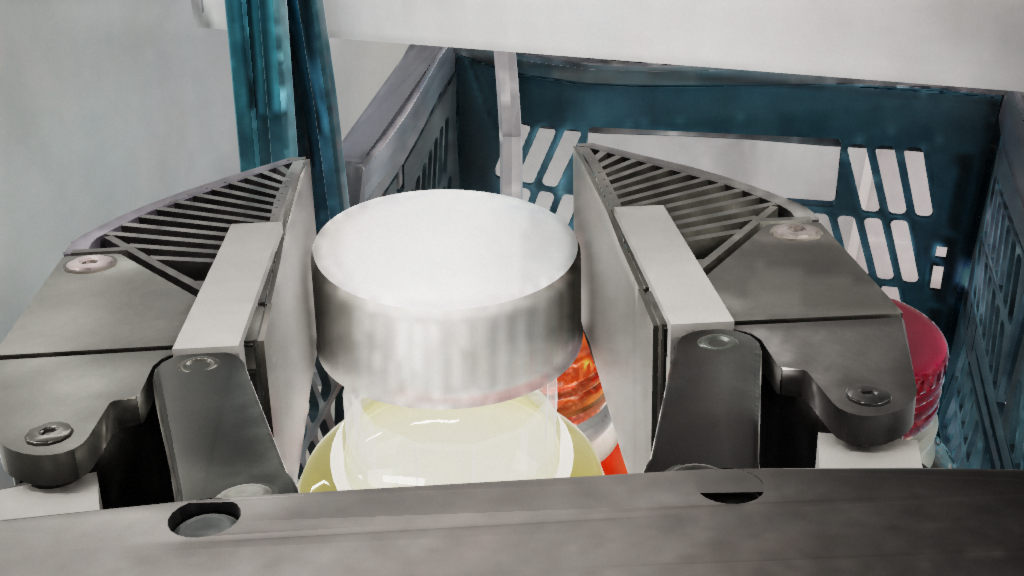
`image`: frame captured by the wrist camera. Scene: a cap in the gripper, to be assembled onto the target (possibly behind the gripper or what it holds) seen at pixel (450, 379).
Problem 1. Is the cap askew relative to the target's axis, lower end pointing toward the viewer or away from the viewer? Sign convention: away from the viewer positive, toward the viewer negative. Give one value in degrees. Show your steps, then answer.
Lower end at (449, 336)
10 mm back along its center line: (447, 277)
If it were straight, that would be at (448, 280)
The difference has a component of 3.8 px away from the viewer
At about 3.75 px/mm, that's 3.8 / 3.75 = 1.0 mm
Its top leans asin(1.0 / 10) = 6° that way, so its lower end points toward the viewer
So: -6
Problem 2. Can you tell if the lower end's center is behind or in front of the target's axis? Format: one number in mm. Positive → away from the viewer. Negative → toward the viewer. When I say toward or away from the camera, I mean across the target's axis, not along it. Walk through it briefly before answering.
Lower end at (449, 336), target at (450, 379)
Gap along the axis ≈ 11.0 mm
Pushed straight on, it lands at (450, 394)
Its miss has a component of 14.9 px toward the viewer
Scale that way ≈ 3.98 px/mm
Offset = 14.9 / 3.98 = 3.7 mm
So: -3.7
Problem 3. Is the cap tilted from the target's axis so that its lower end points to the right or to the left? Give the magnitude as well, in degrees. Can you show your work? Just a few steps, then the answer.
Lower end at (449, 336)
10 mm back along its center line: (447, 277)
If it were straight, that would be at (448, 280)
The difference has a component of 0.4 px to the left
At about 6.9 px/mm, that's 0.4 / 6.9 = 0.1 mm
Its top leans asin(0.1 / 10) = 1° that way, so its lower end points to the right
So: 1° right
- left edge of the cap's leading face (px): (314, 340)
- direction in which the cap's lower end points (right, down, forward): [0.00, 0.89, 0.46]
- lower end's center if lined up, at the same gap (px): (449, 322)
